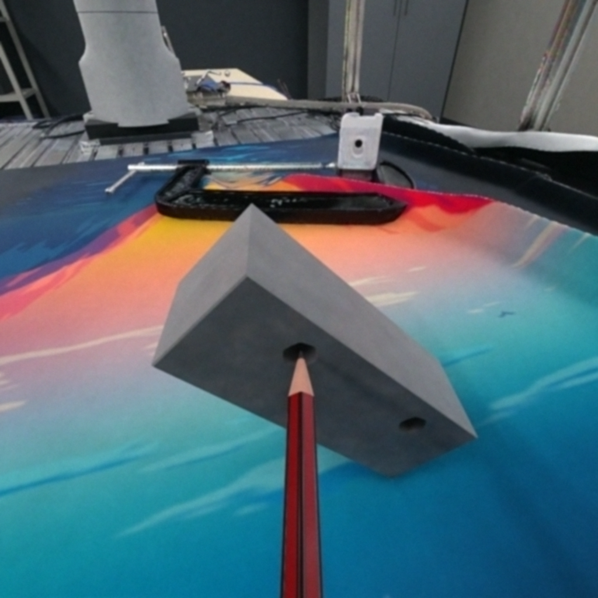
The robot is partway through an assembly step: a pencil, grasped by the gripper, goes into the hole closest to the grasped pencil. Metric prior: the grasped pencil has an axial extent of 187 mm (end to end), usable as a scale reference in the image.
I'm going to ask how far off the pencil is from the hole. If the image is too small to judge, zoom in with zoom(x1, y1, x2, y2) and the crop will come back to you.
zoom(220, 270, 410, 460)
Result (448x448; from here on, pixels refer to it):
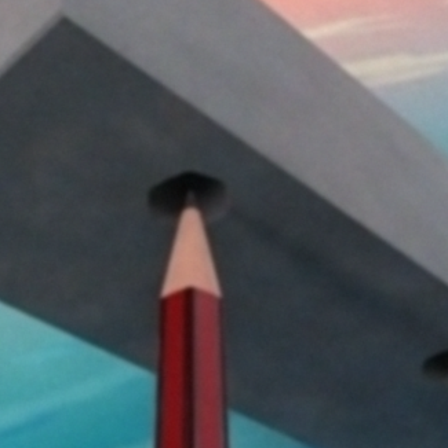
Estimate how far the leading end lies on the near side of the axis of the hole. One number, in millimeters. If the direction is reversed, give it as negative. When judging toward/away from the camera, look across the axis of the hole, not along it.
4.1
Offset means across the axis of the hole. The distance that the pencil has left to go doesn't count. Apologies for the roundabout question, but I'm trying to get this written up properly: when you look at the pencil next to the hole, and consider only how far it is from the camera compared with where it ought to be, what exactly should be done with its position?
Move it farther from the camera
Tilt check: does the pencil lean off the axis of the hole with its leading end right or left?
Right
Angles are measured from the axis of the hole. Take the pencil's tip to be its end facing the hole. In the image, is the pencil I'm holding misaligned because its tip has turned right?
Yes
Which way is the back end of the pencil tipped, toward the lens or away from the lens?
Toward the lens
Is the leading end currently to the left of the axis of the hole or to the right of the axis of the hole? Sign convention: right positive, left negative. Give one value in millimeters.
0.4
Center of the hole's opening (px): [188, 202]
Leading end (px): [190, 191]
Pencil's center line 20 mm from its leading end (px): [191, 317]
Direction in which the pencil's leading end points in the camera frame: [0.00, -0.53, 0.85]
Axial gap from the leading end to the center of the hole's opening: 2.1 mm
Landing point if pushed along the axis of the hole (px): [189, 179]
